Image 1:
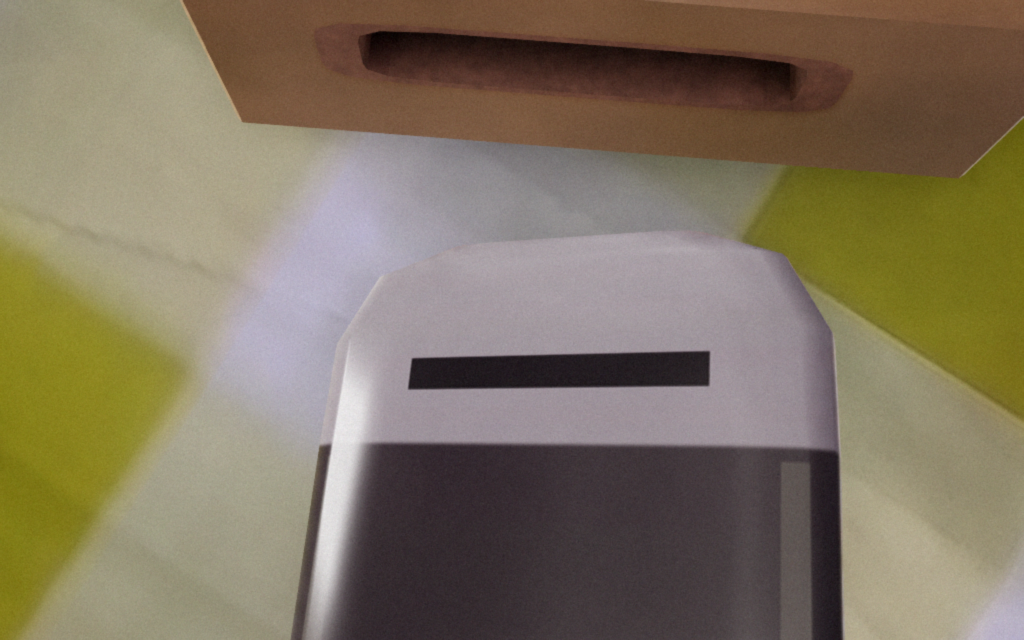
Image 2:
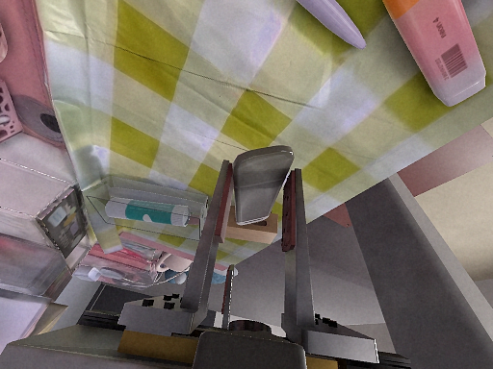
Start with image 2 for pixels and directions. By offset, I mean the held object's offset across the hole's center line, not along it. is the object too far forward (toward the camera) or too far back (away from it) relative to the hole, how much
too far forward, 5.0 mm
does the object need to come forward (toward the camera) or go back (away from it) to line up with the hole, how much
back, 5.0 mm
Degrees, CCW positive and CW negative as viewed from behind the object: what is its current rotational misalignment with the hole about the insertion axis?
21°
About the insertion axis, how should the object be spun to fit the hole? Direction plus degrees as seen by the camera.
CW 21°
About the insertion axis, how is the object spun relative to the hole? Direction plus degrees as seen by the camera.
CCW 21°
